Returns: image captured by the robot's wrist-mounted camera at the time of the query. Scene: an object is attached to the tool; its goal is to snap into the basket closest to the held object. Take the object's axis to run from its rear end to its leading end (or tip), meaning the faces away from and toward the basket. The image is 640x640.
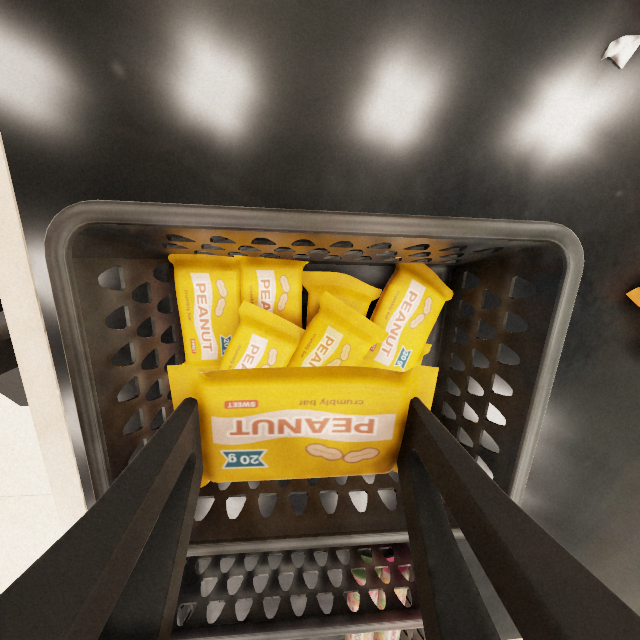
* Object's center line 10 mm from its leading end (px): (306, 433)
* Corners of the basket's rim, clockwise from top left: (56, 219), (578, 241), (504, 527), (120, 550)
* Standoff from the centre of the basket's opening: 26 mm
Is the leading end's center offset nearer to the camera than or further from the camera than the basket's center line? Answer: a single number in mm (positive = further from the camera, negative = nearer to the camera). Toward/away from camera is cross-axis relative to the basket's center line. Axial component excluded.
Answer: -17
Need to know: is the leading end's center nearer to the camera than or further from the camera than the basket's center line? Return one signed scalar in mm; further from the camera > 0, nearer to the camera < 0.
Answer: -17
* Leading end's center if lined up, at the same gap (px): (340, 451)
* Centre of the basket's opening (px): (331, 408)
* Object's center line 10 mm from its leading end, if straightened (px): (306, 431)
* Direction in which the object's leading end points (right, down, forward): [-0.10, -0.32, 0.94]
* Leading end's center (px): (304, 410)
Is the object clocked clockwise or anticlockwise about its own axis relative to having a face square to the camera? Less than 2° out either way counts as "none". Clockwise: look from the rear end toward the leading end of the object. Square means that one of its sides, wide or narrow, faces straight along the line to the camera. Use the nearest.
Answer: Clockwise
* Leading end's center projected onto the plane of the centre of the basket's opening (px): (302, 374)
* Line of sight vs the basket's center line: 33°
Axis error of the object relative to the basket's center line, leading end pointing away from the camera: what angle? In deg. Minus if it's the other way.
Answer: -4
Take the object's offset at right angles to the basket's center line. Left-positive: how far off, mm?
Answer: 9 mm
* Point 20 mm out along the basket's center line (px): (338, 440)
